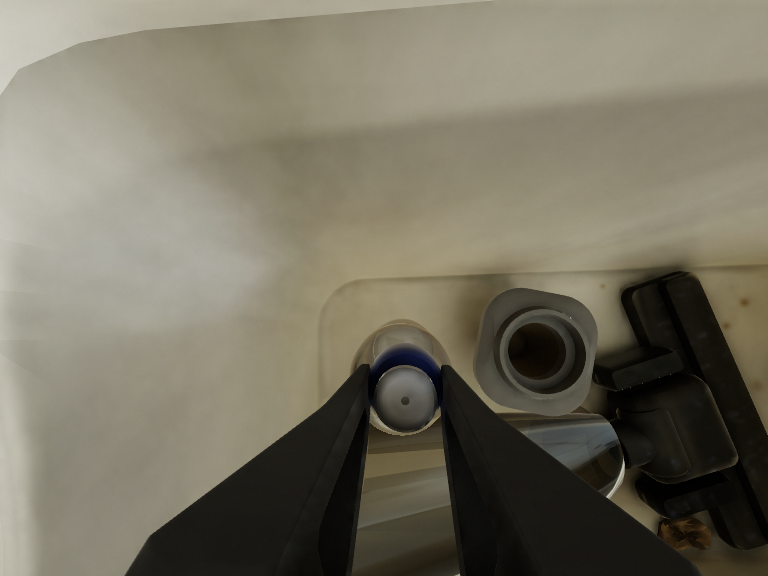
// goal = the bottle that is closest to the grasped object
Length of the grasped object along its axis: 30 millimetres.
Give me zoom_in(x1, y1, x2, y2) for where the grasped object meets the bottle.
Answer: zoom_in(320, 290, 530, 500)
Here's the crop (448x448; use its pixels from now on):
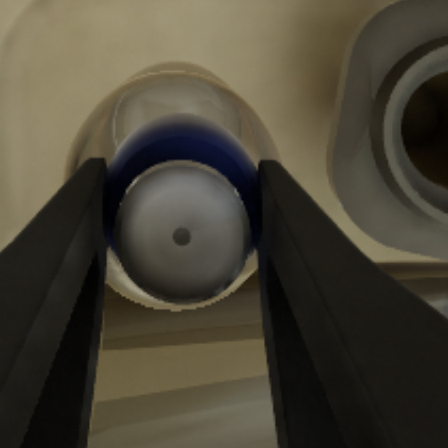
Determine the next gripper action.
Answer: Move the grasped object 2 mm to the left and 12 mm toward the bottom of the picture. Then slide it straight on.
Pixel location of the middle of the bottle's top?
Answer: (171, 246)
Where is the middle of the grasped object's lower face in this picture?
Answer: (181, 187)
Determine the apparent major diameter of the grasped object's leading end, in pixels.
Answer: 152 px
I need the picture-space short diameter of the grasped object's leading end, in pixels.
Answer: 147 px
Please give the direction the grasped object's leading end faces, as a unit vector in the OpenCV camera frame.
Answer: [0.07, 0.07, 1.00]
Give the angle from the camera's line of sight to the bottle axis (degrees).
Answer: 16.0 deg
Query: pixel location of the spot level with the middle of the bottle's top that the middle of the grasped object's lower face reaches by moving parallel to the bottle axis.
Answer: (181, 182)
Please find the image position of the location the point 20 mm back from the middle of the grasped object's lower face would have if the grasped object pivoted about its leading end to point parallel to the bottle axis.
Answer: (182, 215)
